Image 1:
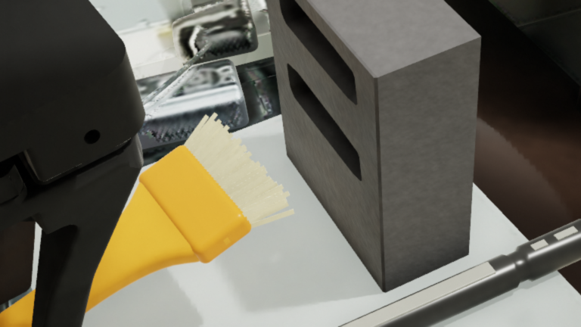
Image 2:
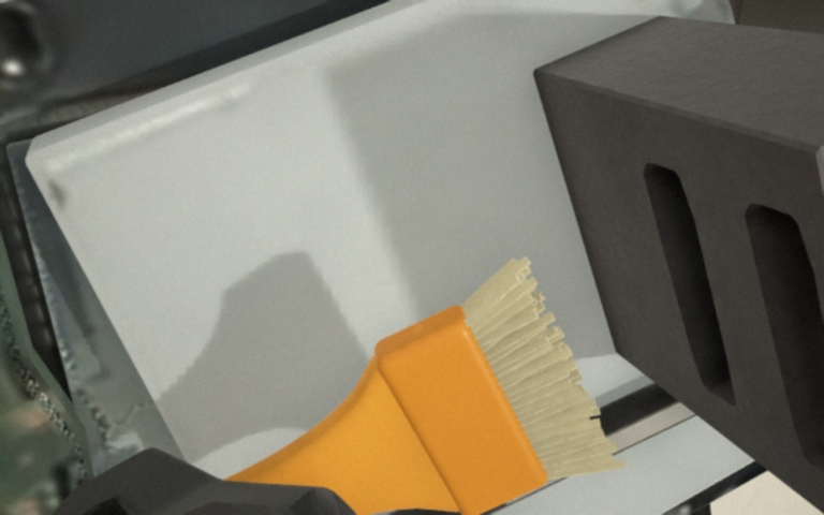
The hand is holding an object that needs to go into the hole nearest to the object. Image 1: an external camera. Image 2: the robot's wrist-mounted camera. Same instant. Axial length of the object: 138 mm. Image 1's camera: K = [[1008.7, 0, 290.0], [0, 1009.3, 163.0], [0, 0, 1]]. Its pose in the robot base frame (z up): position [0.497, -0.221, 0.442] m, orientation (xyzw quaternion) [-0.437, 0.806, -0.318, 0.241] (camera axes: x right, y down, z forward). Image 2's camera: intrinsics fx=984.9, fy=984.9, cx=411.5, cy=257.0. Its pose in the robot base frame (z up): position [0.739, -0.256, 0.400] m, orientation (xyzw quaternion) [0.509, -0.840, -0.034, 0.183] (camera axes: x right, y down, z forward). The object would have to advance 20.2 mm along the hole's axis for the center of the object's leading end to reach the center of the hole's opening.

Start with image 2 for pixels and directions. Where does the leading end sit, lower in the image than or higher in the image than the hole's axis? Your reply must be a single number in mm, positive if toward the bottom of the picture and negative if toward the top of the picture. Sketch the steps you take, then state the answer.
Leading end at [577, 361], hole at [691, 288]
Gap along the axis ≈ 20.2 mm
Pushed straight in, it lands at [695, 304]
Its miss has a component of 16.1 px toward the bottom of the picture
Scale that way ≈ 6.79 px/mm
Offset = 16.1 / 6.79 = 2.4 mm
Answer: +2.4
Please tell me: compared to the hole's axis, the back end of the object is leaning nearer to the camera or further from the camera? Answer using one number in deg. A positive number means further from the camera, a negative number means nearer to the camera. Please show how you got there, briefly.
If it were straight, the object would be seen about 75° from end-on
It's seen about 90° from end-on
Its back end leans 90 - 75 = 15° further from the camera, so its leading end points nearer to the camera
Answer: +15
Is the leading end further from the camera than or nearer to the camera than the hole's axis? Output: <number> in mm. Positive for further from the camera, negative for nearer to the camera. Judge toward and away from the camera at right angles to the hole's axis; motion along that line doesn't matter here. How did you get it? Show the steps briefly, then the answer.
Image 2: leading end at [577, 361], hole at [691, 288]
Image 1: leading end at [254, 156], hole at [322, 120]
Let g be the gap along the axis, d the offset away from image 2's camera, and s the offset downward in image 2
s ≈ 2.4 mm
In image 2 it looks 19.2 mm out along the axis: 0.92 g + 0.39 d = 19.2
In image 1 it looks 2.1 mm across the axis (down is positive): 0.97 d + 0.25 s = 2.1
Solving: g = 20.2 mm, d = 1.5 mm
Answer: +1.5
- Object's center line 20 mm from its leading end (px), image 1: [188, 205]
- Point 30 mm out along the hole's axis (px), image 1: [213, 164]
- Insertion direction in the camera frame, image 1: [0.90, -0.37, 0.25]
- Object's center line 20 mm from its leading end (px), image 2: [454, 417]
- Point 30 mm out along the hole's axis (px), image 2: [513, 373]
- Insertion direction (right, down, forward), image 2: [0.90, -0.41, 0.16]
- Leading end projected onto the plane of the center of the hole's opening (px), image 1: [328, 127]
